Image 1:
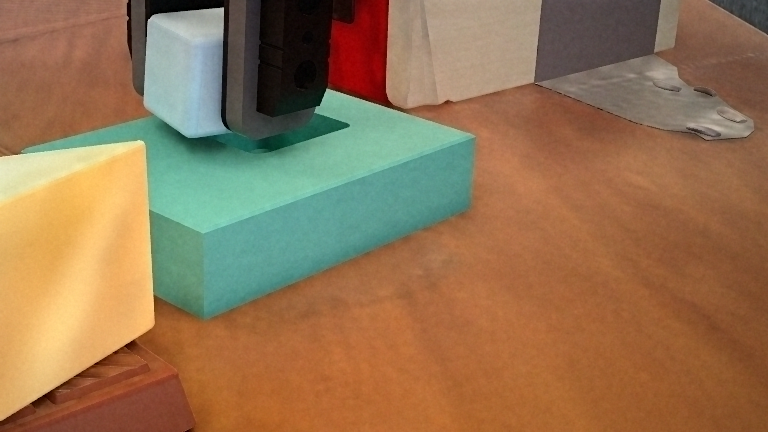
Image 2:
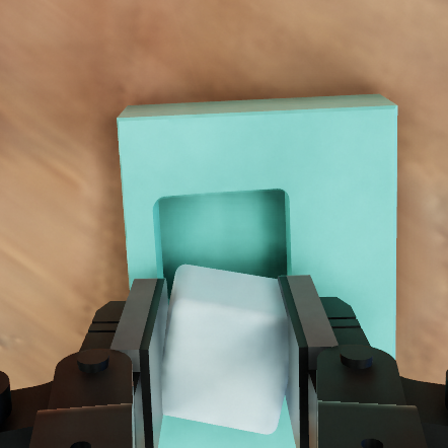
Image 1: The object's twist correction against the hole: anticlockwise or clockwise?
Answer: The twist correction is anticlockwise.
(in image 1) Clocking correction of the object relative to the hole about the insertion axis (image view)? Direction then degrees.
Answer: CCW 14.5 deg
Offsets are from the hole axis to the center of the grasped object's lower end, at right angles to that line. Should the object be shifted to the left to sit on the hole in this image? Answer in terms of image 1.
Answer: No
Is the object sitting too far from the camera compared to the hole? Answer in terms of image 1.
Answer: No
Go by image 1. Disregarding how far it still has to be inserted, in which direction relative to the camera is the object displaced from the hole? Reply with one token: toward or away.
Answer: toward
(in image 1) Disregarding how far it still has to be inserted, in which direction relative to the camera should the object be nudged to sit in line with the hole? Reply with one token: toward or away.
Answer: away
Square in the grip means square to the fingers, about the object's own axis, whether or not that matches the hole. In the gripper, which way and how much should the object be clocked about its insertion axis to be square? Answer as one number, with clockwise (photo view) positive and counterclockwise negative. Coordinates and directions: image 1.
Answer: -13.7°
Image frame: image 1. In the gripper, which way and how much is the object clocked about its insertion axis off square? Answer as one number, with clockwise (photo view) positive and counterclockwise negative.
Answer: 13.7°
